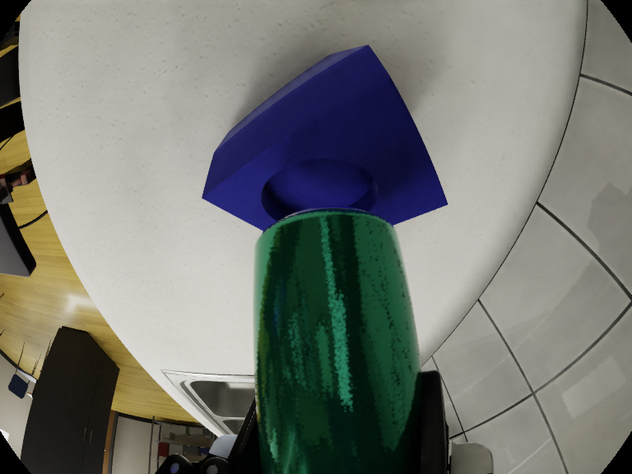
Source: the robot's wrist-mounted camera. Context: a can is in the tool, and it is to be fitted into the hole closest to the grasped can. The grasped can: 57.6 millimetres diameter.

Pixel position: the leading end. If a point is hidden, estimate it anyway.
[325, 236]
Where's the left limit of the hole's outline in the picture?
[262, 205]
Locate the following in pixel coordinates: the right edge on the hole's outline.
[377, 196]
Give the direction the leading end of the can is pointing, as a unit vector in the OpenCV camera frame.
[-0.07, -0.89, 0.45]
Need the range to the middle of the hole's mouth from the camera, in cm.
12.8 cm
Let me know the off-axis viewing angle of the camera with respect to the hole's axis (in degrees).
53
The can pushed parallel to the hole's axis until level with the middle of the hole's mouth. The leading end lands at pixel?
[321, 186]
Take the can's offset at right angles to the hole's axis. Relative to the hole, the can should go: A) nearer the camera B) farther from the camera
B
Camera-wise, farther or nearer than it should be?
Nearer
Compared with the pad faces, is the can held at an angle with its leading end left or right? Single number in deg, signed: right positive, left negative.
0
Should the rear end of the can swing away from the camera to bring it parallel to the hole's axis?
no
